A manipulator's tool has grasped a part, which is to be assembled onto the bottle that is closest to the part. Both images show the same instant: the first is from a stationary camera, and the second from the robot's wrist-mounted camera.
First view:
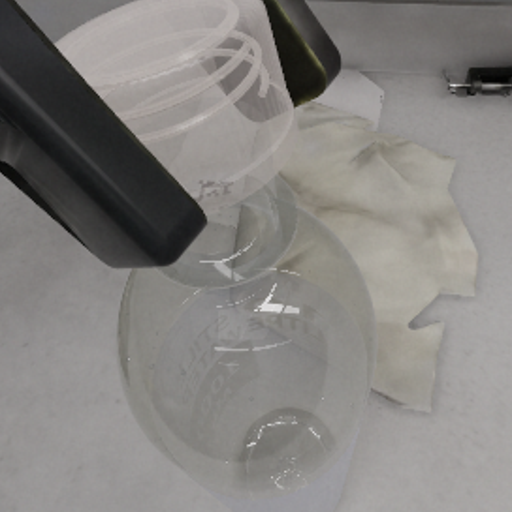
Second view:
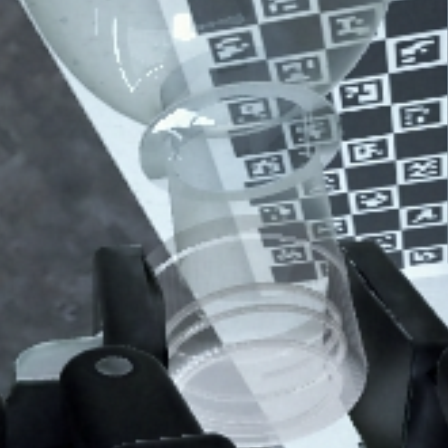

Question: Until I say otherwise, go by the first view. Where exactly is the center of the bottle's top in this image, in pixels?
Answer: x=218, y=210

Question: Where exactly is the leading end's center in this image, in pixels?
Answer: x=201, y=147

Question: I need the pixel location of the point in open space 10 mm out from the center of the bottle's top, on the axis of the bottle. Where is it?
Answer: x=209, y=175

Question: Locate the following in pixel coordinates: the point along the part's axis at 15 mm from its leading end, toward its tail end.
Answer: x=160, y=60

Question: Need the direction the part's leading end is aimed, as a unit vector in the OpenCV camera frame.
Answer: [0.22, 0.72, 0.66]

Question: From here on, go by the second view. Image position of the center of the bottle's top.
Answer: x=241, y=158

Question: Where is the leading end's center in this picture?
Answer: x=239, y=283

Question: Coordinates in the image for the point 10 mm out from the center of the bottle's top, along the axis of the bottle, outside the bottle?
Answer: x=250, y=214

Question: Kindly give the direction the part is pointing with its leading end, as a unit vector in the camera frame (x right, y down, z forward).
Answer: [-0.04, -0.76, 0.65]

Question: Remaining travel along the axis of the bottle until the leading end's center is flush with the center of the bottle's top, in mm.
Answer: 19.9 mm

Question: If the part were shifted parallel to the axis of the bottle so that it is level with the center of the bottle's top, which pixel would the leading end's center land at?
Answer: x=222, y=168

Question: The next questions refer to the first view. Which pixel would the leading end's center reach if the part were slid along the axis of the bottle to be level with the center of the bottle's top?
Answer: x=222, y=225

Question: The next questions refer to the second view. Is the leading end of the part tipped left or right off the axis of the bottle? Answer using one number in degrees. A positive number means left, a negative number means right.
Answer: 1

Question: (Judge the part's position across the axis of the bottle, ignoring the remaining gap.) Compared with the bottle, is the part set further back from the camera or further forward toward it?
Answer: Further back

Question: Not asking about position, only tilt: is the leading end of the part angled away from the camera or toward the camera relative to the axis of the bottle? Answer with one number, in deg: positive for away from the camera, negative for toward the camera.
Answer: 11

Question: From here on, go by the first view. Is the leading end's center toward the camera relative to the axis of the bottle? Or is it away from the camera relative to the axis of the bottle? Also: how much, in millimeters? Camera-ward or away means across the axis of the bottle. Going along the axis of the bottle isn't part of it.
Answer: Toward, 3.8 mm

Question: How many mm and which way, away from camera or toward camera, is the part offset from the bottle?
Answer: 3.8 mm toward the camera.

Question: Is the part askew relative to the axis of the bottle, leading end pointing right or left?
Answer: Right

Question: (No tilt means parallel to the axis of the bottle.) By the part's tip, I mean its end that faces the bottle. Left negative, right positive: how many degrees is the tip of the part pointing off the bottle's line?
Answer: 8°
